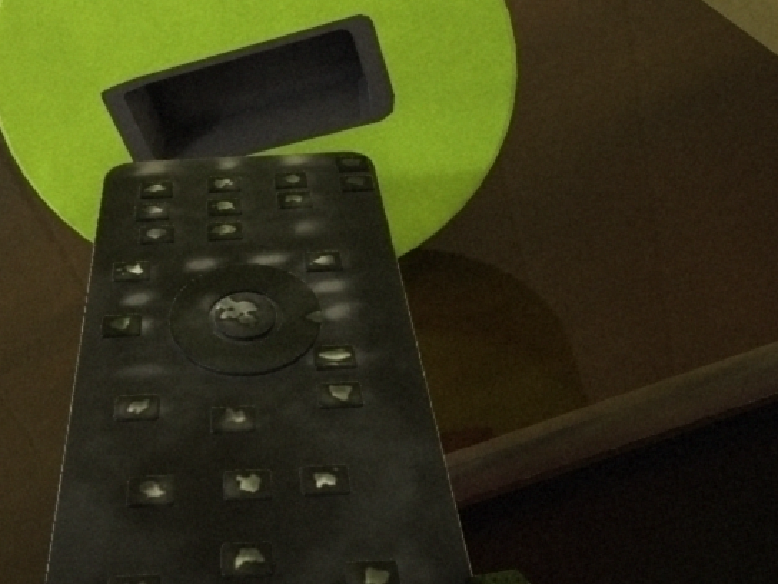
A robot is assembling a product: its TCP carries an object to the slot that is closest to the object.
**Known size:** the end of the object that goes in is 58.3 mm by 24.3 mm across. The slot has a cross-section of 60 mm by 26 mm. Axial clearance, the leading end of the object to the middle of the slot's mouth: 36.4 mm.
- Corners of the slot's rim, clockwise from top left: (120, 91), (349, 26), (376, 113), (158, 170)
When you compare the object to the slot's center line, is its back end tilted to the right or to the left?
Right
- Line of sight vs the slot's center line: 32.1°
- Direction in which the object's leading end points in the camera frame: [-0.02, -0.60, 0.80]
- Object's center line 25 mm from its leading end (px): (243, 269)
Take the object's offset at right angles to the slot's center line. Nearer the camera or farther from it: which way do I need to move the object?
Nearer the camera.
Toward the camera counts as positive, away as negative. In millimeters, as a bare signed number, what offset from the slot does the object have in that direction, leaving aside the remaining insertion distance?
-1.5
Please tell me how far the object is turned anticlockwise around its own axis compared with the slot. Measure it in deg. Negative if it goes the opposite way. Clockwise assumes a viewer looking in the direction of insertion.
-16.8
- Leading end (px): (240, 194)
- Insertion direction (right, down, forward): [0.06, -0.59, 0.80]
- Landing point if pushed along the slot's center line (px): (247, 107)
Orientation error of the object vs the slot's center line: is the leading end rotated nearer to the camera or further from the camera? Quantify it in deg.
0.0°
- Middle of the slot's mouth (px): (248, 102)
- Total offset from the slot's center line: 1.6 mm
